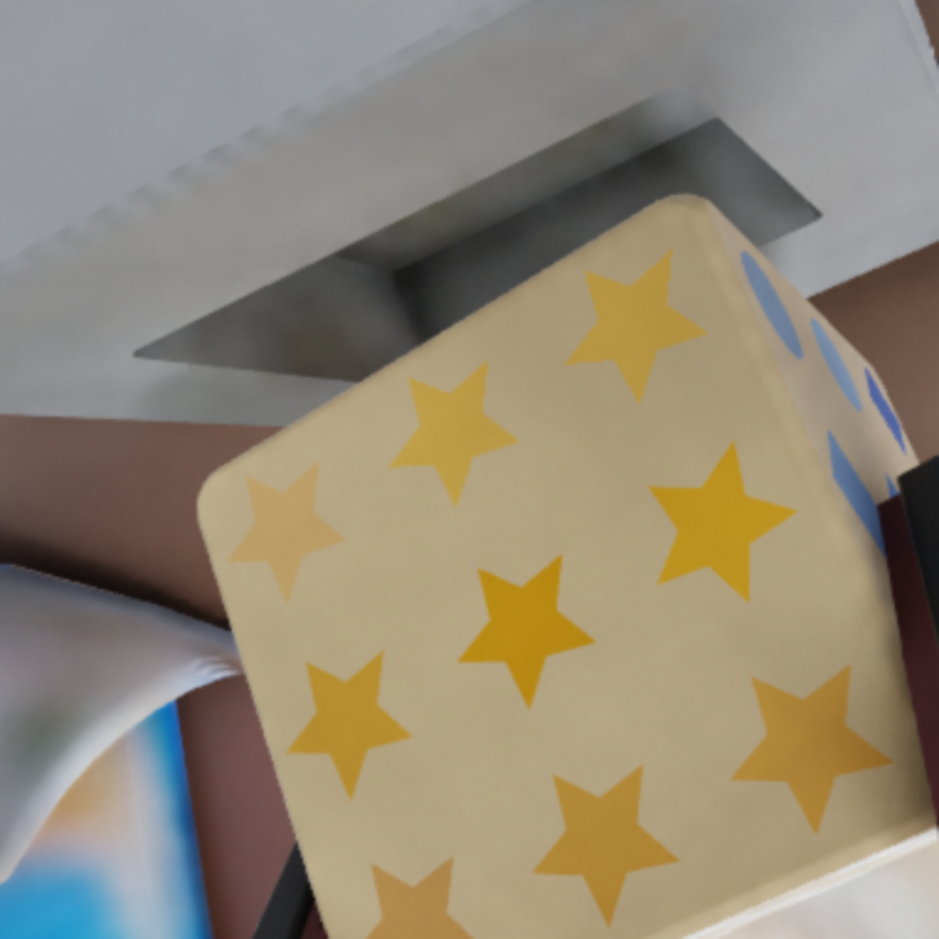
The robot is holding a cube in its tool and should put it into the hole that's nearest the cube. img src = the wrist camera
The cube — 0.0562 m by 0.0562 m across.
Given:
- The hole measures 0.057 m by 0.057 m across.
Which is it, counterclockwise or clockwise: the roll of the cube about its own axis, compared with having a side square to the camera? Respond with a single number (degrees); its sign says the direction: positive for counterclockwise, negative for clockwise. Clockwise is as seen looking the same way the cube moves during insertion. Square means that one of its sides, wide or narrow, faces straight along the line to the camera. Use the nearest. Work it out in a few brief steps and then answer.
Across its leading end, its midline runs from (374, 530) to (800, 287)
Square to the camera, that would run from (325, 507) to (815, 327)
So it's rolled about 22° counterclockwise
Answer: 22
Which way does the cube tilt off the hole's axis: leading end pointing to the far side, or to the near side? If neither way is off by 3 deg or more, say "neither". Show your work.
If it were straight, the cube would be seen about 80° from end-on
It's seen about 65° from end-on
Its tail end leans 80 - 65 = 15° to the near side, so its leading end points to the far side
Answer: far side
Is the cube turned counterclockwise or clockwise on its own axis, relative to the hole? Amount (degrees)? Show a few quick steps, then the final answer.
Across its leading end, its midline runs from (374, 530) to (800, 287)
Matched to the hole, that would run from (371, 530) to (801, 288)
So it's rolled about 1° counterclockwise
Answer: counterclockwise, 1 deg
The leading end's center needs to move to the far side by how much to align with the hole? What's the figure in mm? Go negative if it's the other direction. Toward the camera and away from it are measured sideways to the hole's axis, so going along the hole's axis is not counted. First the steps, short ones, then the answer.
Leading end at (576, 415), hole at (529, 275)
Gap along the axis ≈ 15.5 mm
Pushed straight in, it lands at (524, 280)
Its miss has a component of 2.8 px to the far side
Scale that way ≈ 2.73 px/mm
Offset = 2.8 / 2.73 = 1.0 mm
Answer: -1.0
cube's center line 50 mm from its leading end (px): (748, 848)
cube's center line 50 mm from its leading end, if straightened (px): (741, 844)
